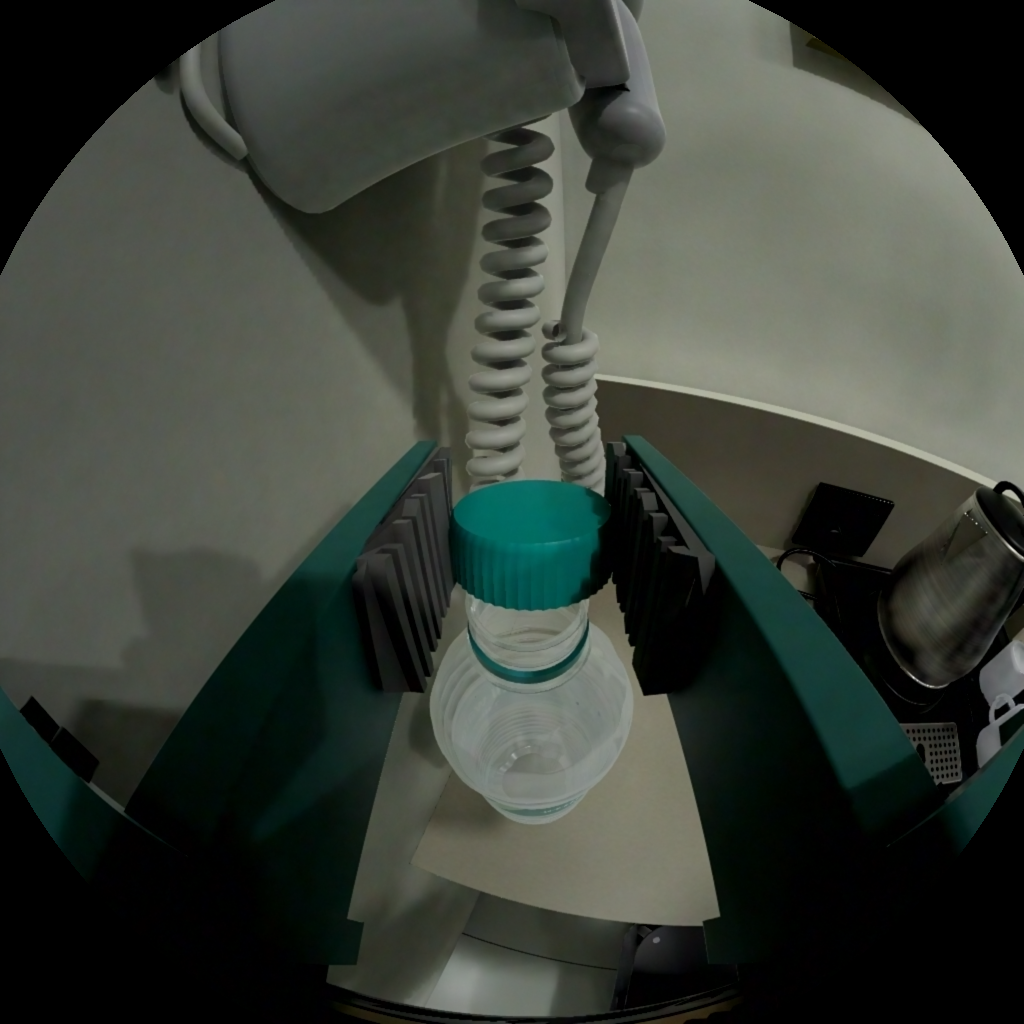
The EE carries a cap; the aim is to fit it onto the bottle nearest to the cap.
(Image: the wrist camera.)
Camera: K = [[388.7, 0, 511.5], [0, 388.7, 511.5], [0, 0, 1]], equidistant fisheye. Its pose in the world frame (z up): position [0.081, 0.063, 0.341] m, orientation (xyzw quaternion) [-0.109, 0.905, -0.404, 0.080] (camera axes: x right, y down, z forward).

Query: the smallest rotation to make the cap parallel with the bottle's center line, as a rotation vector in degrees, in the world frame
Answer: [-17, -4, 0]

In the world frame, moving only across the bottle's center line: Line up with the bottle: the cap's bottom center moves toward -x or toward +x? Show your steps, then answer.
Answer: Move to the right ≈ -1.6 mm, along [-0.97, -0.26, 0.00]
Move further from the camera ≈ 0.4 mm, along [0.26, -0.97, 0.00]
x: -1.6 × -0.97 + 0.4 × 0.26 = 1.7 mm
Final answer: +x

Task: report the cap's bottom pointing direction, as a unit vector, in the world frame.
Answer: [-0.06, 0.29, -0.95]

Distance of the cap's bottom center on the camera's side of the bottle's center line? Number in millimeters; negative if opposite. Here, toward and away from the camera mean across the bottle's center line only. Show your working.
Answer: Bottom at [533, 561], bottle at [526, 594]
Gap along the axis ≈ 11.9 mm
Pushed straight on, it lands at [534, 596]
Its miss has a component of 1.6 px nearer to the camera
Scale that way ≈ 3.6 px/mm
Offset = 1.6 / 3.6 = 0.4 mm
Final answer: 0.4

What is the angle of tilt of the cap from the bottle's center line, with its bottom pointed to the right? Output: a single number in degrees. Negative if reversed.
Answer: -1

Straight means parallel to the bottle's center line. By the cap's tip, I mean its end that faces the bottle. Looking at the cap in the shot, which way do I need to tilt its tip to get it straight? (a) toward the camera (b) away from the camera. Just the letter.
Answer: b

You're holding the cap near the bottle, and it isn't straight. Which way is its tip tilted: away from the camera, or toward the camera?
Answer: toward

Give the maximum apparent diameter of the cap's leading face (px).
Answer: 160

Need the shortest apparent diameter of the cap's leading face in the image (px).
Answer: 85

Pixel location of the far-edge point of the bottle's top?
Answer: [525, 549]

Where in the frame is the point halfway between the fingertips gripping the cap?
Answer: [530, 493]

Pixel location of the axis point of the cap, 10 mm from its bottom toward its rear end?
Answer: [532, 515]

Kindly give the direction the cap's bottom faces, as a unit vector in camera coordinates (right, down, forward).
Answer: [0.04, 0.91, 0.41]

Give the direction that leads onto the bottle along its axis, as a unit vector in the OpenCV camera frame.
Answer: [0.06, 0.75, 0.66]
